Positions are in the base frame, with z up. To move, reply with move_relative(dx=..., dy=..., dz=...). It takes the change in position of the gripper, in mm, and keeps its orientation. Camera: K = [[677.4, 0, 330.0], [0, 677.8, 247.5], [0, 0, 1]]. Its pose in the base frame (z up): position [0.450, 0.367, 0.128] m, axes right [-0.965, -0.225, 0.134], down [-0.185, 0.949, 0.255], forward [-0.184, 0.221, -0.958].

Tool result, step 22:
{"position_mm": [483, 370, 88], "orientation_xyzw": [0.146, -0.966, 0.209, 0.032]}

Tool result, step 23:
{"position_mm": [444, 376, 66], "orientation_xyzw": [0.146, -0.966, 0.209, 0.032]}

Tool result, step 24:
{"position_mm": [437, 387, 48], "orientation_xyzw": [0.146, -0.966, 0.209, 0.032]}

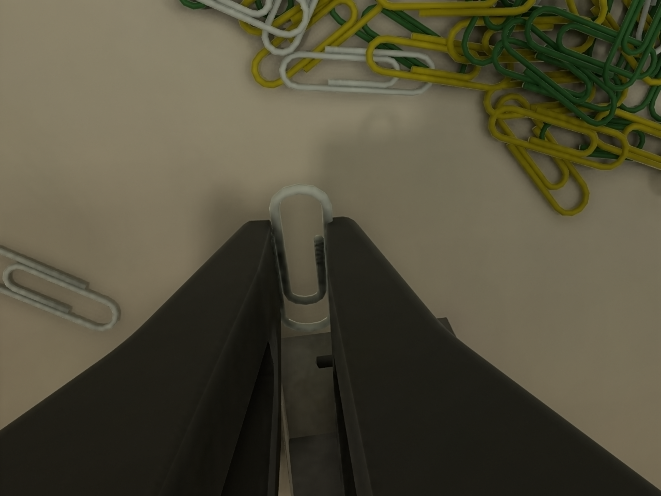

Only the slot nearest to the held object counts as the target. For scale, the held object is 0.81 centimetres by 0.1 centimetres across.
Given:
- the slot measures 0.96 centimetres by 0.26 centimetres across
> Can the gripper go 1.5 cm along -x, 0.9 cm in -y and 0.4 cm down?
move_relative(dx=-15, dy=-9, dz=-4)
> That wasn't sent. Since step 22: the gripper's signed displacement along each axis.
[-46, 17, -40]
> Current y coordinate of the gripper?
387
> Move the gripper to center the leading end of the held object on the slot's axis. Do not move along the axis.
move_relative(dx=-5, dy=-2, dz=0)
